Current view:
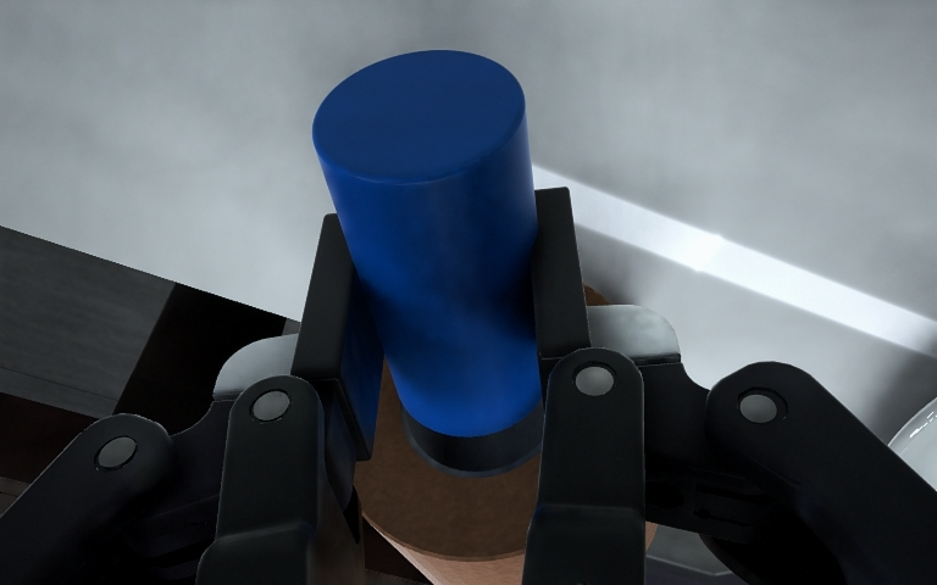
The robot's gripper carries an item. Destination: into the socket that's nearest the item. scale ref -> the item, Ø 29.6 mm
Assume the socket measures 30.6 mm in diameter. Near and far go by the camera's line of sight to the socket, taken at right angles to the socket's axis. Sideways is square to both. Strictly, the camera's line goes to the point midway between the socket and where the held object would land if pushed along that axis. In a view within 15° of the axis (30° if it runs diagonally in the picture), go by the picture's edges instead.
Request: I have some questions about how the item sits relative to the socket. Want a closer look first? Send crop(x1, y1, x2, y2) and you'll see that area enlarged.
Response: crop(170, 85, 670, 585)
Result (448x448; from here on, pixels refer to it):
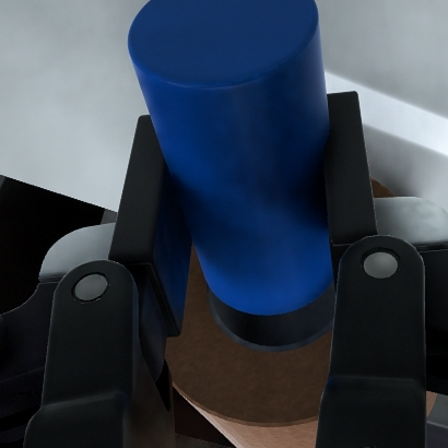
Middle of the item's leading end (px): (272, 256)
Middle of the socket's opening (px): (279, 278)
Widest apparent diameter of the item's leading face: 140 px
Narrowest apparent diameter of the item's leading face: 112 px
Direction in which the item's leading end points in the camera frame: [0.13, 0.66, 0.74]
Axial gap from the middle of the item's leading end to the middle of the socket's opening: 5.4 mm
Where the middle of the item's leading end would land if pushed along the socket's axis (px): (278, 268)
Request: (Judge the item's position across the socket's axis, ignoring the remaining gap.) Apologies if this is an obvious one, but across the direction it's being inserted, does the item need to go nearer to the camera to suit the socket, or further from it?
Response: nearer
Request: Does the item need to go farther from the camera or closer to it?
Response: Closer to the camera, by 2.4 mm.
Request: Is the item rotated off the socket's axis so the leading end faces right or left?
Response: Left
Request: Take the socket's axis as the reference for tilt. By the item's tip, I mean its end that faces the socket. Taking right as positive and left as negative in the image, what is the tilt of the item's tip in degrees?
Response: -9.1°
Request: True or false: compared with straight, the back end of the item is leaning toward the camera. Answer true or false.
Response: false
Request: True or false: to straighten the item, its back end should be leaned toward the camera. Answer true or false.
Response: true
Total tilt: 10.2 degrees
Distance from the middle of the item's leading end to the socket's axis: 2.6 mm
